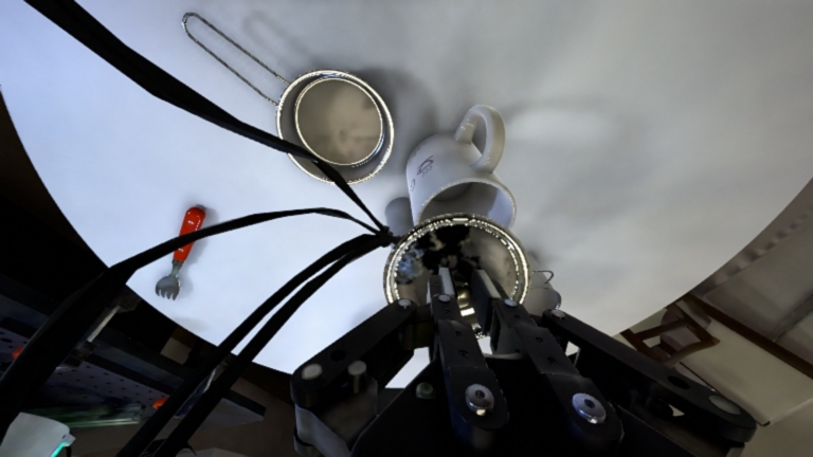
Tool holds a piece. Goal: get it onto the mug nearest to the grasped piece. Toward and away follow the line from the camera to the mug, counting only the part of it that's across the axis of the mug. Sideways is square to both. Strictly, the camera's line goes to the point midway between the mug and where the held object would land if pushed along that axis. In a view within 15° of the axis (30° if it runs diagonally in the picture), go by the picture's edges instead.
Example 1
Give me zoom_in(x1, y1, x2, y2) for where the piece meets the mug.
zoom_in(350, 160, 580, 390)
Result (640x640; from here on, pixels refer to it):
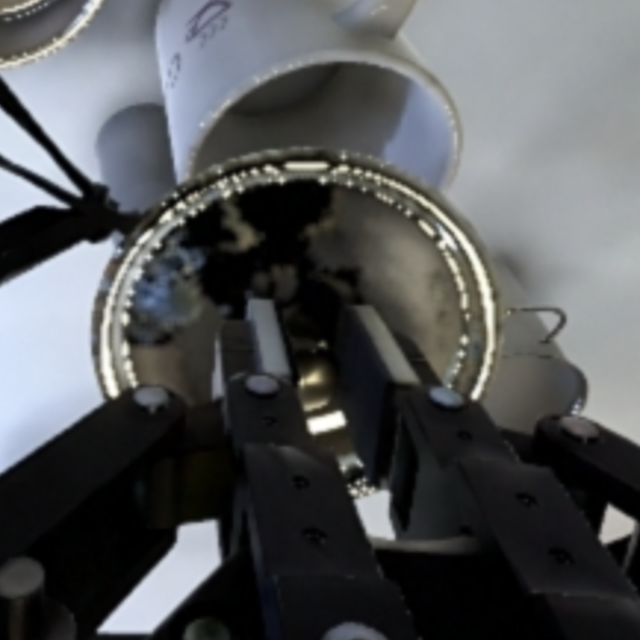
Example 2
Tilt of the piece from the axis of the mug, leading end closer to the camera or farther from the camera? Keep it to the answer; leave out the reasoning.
farther
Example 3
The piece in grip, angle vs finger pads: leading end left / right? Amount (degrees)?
left, 1°
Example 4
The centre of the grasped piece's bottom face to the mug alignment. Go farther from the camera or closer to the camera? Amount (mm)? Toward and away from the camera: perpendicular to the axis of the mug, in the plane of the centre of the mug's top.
closer, 3.6 mm
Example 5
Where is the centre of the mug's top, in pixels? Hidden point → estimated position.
[320, 178]
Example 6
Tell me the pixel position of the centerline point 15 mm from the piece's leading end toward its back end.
[302, 372]
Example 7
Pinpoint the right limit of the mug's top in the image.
[464, 130]
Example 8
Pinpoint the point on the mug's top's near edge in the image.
[285, 61]
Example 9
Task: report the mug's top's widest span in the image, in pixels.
293 px
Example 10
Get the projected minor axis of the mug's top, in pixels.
216 px
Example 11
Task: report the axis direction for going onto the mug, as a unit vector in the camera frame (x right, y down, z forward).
[-0.08, -0.62, 0.78]
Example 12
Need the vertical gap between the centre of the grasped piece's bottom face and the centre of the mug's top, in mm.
49.0 mm
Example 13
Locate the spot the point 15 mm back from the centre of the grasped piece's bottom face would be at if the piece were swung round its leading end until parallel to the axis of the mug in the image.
[306, 390]
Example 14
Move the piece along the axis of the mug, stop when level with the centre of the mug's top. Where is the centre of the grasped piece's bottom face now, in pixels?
[255, 210]
